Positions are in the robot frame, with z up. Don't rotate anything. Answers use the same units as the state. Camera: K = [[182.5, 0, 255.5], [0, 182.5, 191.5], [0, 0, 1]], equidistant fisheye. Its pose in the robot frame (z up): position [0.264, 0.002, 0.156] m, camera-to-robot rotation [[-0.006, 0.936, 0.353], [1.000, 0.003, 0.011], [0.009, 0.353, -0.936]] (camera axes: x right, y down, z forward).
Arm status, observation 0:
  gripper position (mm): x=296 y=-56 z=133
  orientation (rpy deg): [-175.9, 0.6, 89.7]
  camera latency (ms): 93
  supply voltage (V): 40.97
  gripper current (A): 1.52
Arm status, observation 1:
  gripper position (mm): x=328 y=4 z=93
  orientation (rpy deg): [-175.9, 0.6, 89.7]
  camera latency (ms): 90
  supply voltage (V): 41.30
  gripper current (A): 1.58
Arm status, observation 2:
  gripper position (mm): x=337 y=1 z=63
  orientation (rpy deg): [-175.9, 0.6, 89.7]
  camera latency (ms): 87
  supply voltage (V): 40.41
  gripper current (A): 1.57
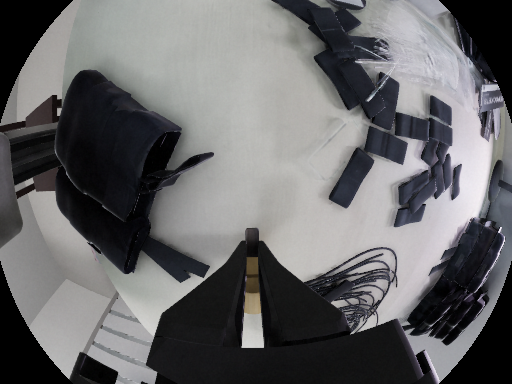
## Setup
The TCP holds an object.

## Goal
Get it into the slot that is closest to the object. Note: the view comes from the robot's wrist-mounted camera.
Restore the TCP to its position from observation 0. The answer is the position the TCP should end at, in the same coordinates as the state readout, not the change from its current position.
x=296 y=-56 z=133
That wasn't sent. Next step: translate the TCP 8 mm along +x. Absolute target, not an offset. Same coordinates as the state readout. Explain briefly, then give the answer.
Now at x=337 y=1 z=63
Move by x=8 y=0 z=0
x: 337 + 8 = 345
y: 1 + 0 = 1
z: 63 + 0 = 63
Final answer: x=345 y=1 z=63
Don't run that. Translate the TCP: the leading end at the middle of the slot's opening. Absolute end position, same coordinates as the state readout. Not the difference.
x=359 y=1 z=60
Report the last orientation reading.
[-175.9, 0.6, 89.7]
